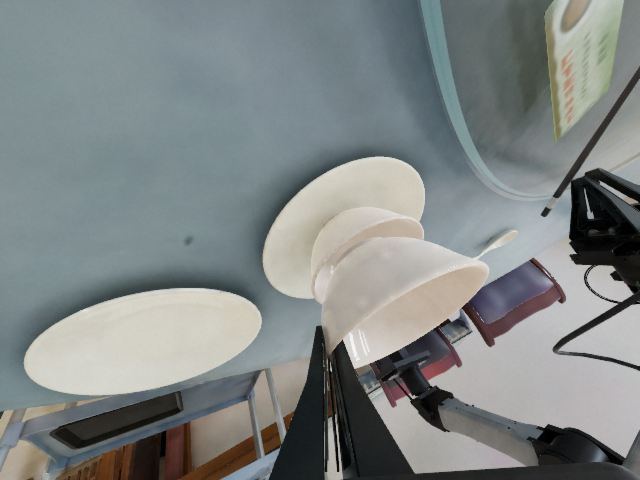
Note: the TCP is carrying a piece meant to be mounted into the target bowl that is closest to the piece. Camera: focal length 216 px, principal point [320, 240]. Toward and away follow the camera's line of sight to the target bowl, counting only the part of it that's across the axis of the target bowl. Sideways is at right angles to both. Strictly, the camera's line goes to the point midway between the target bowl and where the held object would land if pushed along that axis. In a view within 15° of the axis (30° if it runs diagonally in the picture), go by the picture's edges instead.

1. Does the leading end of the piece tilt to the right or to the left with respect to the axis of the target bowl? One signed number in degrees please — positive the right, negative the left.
1
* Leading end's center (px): [362, 261]
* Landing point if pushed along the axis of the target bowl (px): [358, 257]
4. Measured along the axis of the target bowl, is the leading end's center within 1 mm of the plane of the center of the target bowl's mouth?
No
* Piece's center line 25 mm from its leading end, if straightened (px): [380, 286]
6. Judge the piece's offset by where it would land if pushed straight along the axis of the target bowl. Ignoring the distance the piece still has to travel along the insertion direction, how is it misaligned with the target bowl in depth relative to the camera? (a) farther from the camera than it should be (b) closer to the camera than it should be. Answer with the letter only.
b
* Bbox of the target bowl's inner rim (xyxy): [315, 219, 421, 305]
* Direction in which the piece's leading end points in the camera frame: [-0.38, -0.66, 0.65]
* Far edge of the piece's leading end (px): [371, 273]
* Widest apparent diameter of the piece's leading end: 66 px
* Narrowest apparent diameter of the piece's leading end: 33 px
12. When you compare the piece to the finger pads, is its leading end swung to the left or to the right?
Left
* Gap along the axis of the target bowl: 5 mm
